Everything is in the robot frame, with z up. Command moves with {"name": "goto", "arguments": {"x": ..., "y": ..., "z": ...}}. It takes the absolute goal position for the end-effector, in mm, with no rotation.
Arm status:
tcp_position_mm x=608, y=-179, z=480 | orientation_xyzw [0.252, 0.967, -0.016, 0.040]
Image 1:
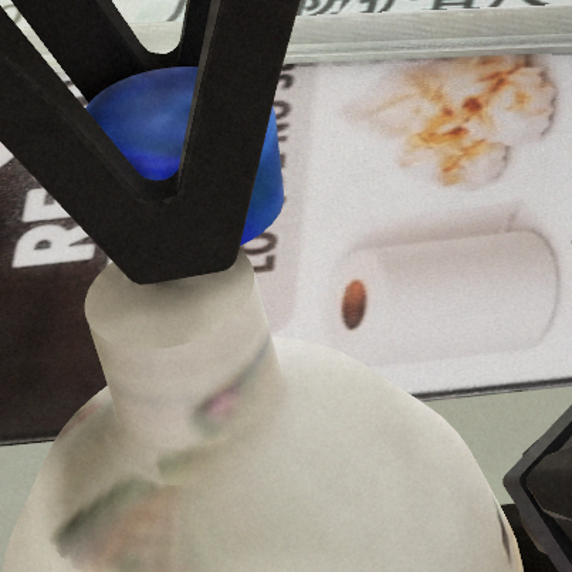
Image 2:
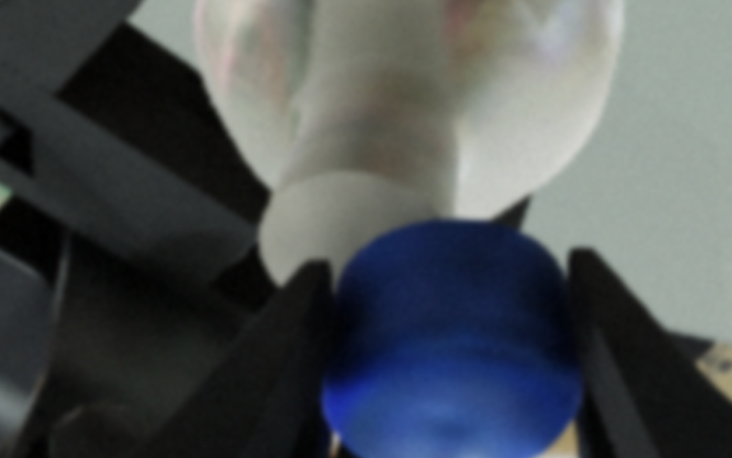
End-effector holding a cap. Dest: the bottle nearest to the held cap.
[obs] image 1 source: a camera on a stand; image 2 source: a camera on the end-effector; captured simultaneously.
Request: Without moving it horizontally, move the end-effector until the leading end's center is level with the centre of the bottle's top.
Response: {"name": "goto", "arguments": {"x": 608, "y": -179, "z": 475}}
